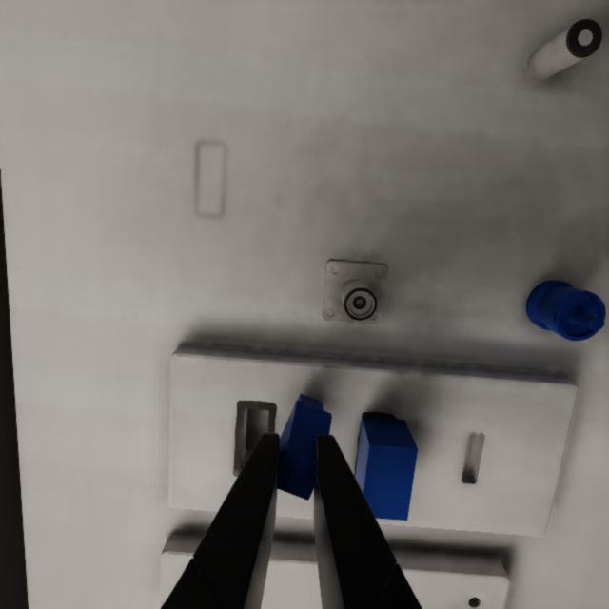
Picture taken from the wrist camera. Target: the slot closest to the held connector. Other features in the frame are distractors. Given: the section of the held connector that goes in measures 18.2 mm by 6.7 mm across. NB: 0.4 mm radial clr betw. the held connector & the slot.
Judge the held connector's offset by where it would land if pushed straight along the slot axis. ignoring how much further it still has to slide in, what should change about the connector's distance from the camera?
make it farther
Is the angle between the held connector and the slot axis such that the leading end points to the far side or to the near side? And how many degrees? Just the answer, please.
far side, 2.7°
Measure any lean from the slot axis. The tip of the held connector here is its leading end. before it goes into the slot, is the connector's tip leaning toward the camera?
no
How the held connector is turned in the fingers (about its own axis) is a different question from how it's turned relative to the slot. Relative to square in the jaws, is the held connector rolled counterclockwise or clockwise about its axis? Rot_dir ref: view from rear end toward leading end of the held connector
clockwise
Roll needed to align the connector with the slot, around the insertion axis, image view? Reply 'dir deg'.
ccw 18.0
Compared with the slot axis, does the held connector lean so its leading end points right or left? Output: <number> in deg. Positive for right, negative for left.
-0.3
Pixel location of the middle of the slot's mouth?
(254, 439)
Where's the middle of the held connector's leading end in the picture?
(298, 425)
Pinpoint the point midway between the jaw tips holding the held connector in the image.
(293, 446)
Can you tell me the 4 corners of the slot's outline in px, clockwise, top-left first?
(243, 408), (269, 410), (265, 470), (240, 468)
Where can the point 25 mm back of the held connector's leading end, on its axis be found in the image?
(297, 473)
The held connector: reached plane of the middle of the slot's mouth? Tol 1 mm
no
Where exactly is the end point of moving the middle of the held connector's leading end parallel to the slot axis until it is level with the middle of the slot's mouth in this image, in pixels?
(299, 420)
